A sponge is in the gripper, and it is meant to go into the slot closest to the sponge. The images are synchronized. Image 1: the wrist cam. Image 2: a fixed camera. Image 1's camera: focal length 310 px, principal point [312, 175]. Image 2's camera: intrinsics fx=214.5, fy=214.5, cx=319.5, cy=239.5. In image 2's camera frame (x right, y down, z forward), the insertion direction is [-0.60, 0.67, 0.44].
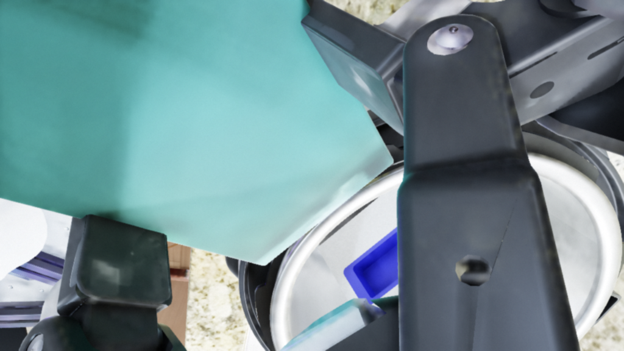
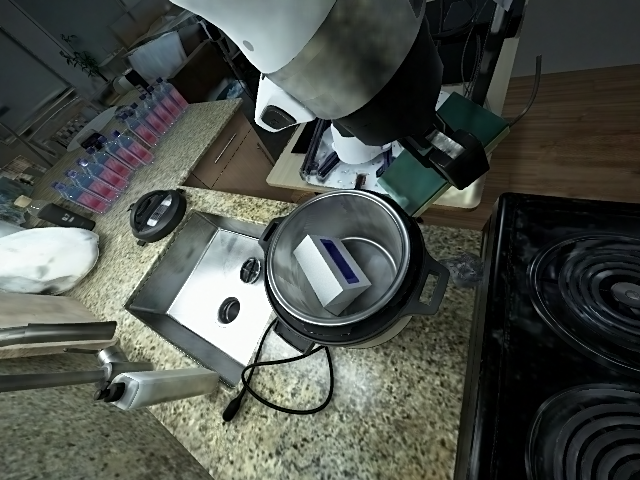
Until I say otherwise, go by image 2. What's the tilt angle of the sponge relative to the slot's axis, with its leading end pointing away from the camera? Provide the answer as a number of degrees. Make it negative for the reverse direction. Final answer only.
5
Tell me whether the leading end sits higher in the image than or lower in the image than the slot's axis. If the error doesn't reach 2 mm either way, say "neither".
higher
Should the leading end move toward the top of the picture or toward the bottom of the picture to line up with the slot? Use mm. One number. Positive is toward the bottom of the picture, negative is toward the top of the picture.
4.7
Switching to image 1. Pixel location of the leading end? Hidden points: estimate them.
[313, 194]
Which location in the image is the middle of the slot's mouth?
[398, 253]
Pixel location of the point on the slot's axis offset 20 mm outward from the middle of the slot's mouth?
[391, 246]
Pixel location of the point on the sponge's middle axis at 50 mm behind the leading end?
[245, 142]
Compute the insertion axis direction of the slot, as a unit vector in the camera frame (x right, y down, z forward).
[0.49, 0.42, 0.76]
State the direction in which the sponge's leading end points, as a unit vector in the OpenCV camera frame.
[0.43, 0.38, 0.82]
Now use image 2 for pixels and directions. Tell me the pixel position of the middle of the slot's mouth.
[339, 259]
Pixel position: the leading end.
[396, 199]
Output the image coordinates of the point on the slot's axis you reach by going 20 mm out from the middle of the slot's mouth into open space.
[347, 252]
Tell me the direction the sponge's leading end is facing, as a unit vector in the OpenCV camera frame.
[-0.55, 0.66, 0.51]
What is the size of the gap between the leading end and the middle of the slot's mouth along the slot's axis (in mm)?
126.6 mm
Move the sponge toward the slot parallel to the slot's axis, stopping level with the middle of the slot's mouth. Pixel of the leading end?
[337, 257]
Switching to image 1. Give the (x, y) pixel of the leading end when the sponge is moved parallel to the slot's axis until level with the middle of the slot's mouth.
[394, 257]
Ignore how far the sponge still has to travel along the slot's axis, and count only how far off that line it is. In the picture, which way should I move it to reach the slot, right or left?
right
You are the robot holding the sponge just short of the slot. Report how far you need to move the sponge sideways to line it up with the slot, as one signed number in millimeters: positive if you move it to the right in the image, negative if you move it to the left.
+3.9 mm
